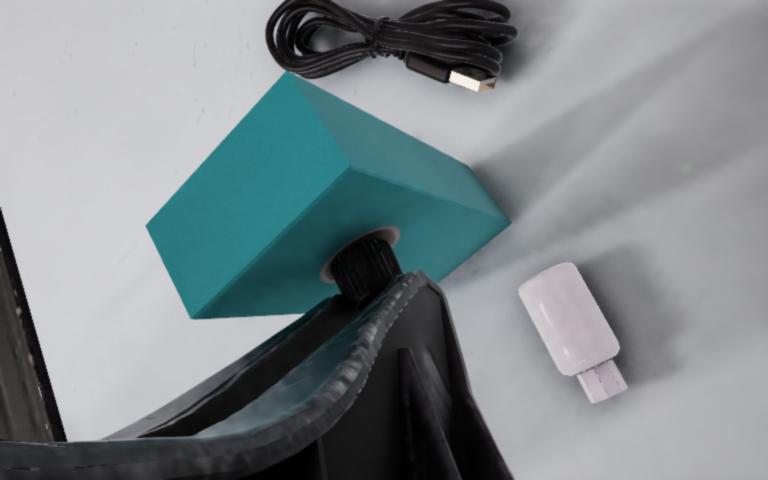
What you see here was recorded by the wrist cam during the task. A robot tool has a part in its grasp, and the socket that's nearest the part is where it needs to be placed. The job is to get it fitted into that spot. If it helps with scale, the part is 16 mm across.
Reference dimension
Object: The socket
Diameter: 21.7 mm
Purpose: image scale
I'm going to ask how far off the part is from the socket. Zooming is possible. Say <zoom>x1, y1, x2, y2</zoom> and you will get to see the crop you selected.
<zoom>260, 150, 440, 330</zoom>
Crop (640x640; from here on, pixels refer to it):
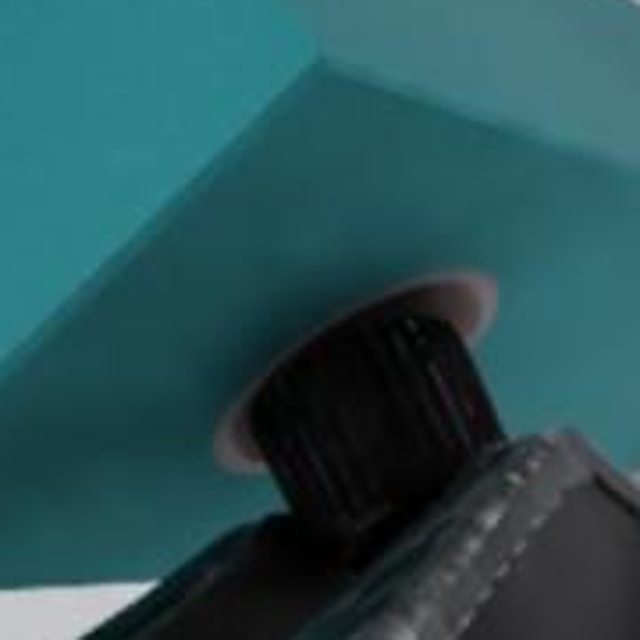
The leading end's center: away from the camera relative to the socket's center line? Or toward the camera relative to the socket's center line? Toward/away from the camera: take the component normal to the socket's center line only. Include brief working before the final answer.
Leading end at (351, 375), socket at (358, 374)
Gap along the axis ≈ 3.3 mm
Pushed straight in, it lands at (328, 338)
Its miss has a component of 47.1 px toward the camera
Scale that way ≈ 5.03 px/mm
Offset = 47.1 / 5.03 = 9.4 mm
So: toward
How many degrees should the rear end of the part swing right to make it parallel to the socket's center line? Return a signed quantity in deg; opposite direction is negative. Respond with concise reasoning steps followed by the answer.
Leading end at (351, 375)
10 mm back along its center line: (412, 499)
If it were straight, that would be at (426, 492)
The difference has a component of 15.8 px left
At about 14.81 px/mm, that's 15.8 / 14.81 = 1.1 mm
Its rear end leans asin(1.1 / 10) = 6° that way, so its leading end points right
So: 6
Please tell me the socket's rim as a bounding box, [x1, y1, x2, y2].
[231, 282, 483, 461]
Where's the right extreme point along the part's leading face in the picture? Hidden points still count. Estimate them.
(454, 323)
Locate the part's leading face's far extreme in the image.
(373, 409)
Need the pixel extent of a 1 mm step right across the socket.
13.5
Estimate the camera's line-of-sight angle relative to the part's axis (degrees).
69
